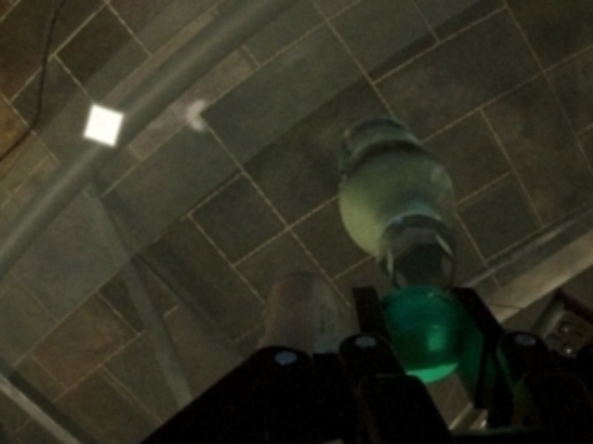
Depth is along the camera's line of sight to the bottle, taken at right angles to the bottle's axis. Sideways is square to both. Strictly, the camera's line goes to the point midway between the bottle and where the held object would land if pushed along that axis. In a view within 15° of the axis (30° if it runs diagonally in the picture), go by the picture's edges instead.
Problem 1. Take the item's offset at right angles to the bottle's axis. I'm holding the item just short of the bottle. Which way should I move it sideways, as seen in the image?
Right.
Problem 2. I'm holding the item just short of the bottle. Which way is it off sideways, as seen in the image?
Left.
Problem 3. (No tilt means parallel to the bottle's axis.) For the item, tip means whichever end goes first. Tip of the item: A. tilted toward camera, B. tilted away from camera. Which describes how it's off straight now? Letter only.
A
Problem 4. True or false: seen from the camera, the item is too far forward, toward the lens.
False
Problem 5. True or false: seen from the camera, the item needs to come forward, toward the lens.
True
